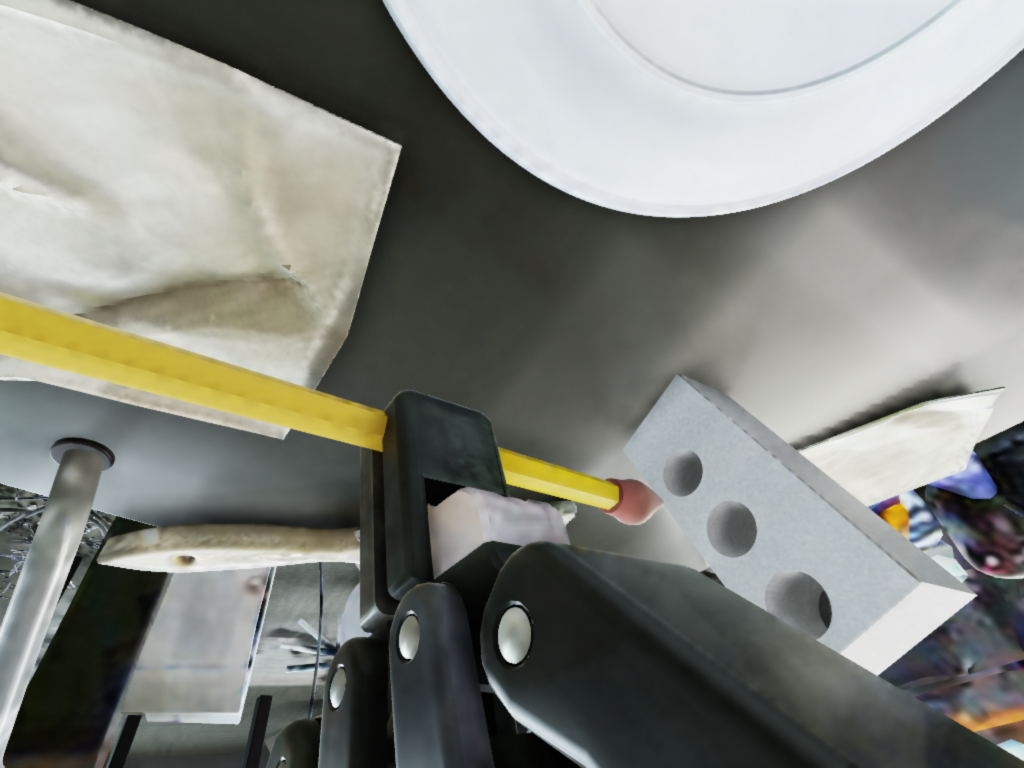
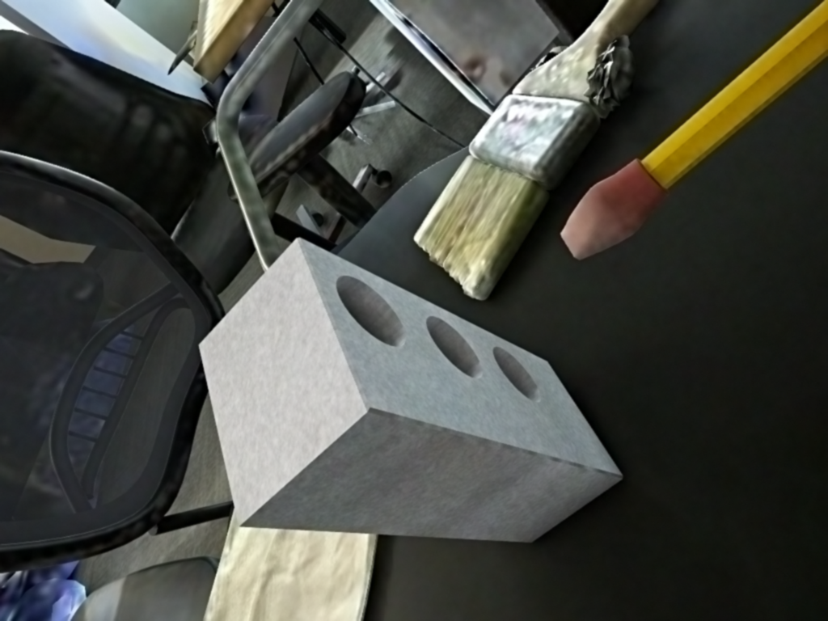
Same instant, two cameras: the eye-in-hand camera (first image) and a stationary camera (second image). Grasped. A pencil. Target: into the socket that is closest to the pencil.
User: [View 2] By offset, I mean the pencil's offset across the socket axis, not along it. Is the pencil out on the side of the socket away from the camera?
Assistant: Yes
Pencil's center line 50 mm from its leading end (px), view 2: (789, 59)
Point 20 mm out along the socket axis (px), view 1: (689, 518)
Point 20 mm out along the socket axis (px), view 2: (521, 287)
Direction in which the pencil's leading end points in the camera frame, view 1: [0.76, 0.32, 0.57]
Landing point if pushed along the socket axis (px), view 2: (457, 345)
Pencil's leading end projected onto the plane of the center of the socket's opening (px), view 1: (724, 526)
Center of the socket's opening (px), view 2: (454, 346)
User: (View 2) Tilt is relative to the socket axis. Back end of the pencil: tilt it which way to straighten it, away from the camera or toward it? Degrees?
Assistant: Away from the camera, 9°
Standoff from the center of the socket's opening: 32.8 mm
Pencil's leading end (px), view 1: (654, 508)
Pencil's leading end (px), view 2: (569, 247)
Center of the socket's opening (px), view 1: (730, 528)
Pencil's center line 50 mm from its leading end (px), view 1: (531, 473)
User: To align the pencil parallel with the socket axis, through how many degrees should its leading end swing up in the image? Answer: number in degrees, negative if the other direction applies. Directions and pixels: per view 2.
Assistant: -1
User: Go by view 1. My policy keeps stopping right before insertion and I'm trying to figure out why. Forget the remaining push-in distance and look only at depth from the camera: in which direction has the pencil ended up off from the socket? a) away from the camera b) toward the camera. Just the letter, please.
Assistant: a
